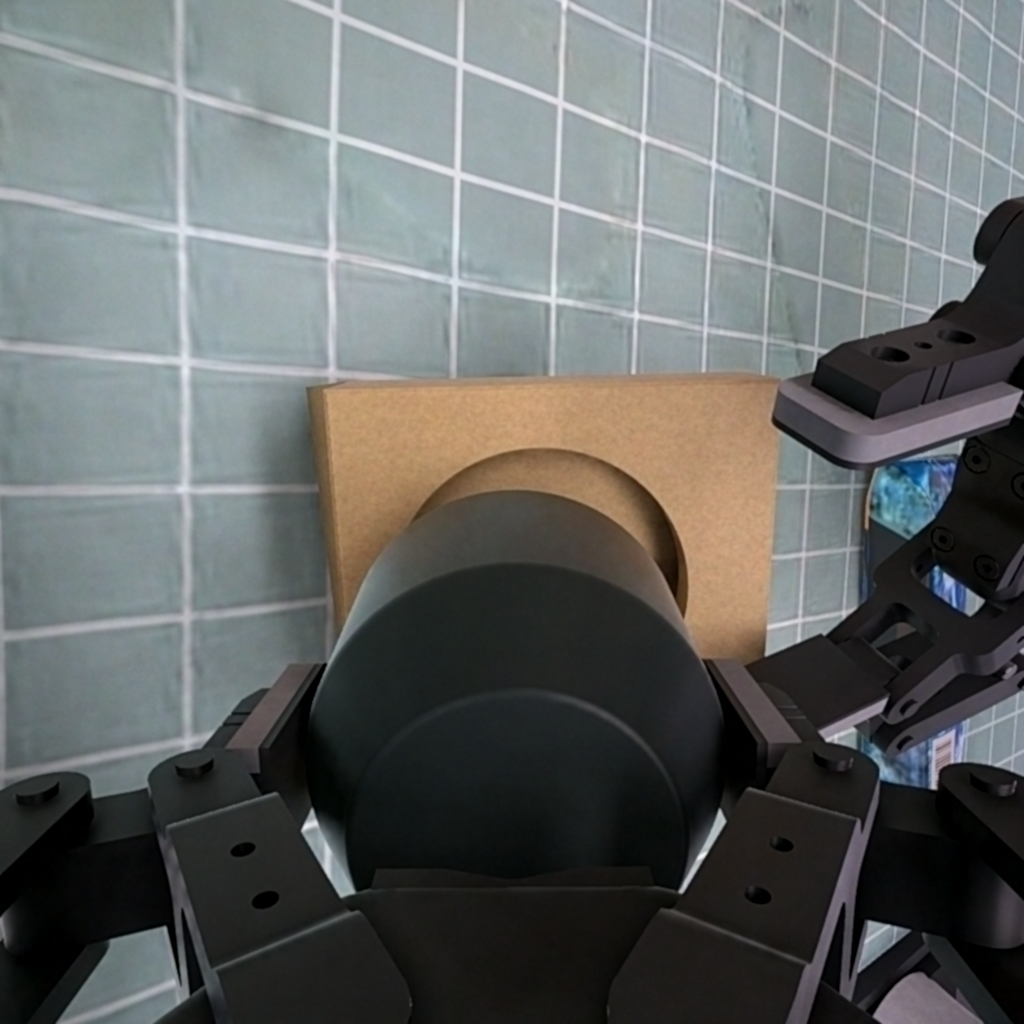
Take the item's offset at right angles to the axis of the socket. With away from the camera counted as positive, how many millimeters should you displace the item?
-4.4 mm

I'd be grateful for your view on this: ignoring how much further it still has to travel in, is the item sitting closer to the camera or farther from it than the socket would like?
farther

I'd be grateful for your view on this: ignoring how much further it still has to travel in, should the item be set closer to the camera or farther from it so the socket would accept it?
closer

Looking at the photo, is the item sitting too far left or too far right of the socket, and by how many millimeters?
Too far left, 7.2 mm

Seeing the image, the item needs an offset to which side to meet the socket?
The right

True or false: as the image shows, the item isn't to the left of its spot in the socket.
False
